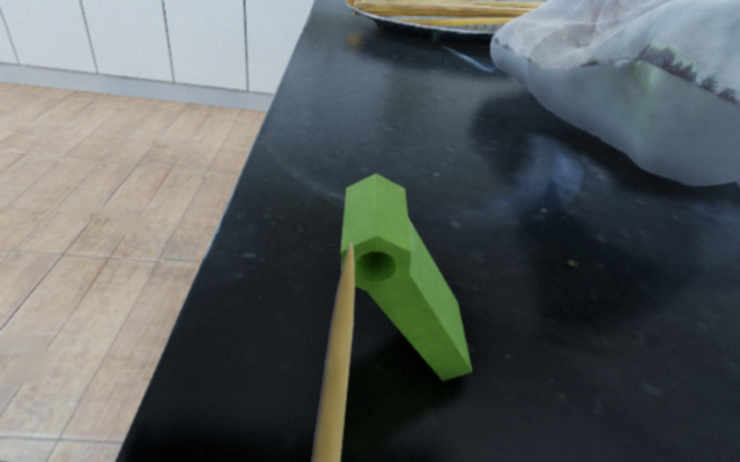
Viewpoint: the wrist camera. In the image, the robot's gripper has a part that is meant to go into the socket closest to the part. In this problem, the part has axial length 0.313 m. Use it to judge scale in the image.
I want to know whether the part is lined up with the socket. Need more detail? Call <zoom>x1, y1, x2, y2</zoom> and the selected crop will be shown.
<zoom>250, 150, 430, 330</zoom>
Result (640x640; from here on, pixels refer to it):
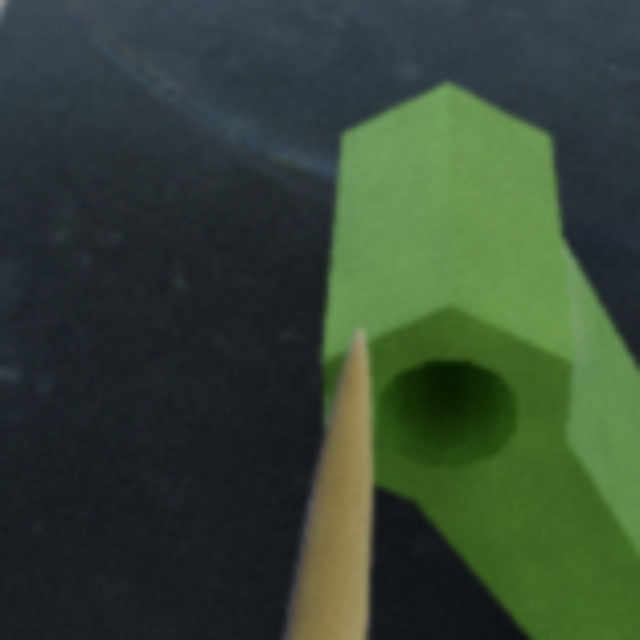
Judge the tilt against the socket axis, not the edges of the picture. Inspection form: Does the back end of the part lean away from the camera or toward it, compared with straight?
The back end leans 4° away from the camera.
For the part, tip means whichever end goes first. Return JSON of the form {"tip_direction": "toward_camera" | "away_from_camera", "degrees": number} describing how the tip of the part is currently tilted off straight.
{"tip_direction": "toward_camera", "degrees": 4}
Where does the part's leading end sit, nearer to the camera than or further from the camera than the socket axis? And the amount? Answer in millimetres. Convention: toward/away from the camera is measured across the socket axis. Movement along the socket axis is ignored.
nearer, 8 mm
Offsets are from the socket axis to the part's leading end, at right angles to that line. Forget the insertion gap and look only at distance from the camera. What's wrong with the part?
Too close to the camera.
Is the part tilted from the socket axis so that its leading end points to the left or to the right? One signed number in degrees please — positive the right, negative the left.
1
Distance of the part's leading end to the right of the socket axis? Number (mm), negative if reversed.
-6
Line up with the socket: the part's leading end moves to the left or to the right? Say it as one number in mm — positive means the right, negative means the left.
6
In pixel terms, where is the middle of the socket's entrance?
(447, 415)
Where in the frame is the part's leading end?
(359, 332)
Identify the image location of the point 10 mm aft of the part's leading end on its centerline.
(348, 448)
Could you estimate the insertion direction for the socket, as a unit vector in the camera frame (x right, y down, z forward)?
[0.00, -0.60, 0.80]
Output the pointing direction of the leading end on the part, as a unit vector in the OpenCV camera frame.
[0.03, -0.65, 0.76]
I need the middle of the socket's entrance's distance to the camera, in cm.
10.5 cm
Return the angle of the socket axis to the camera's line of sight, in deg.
42 deg
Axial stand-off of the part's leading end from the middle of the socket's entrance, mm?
1 mm
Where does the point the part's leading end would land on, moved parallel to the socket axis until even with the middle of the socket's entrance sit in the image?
(360, 318)
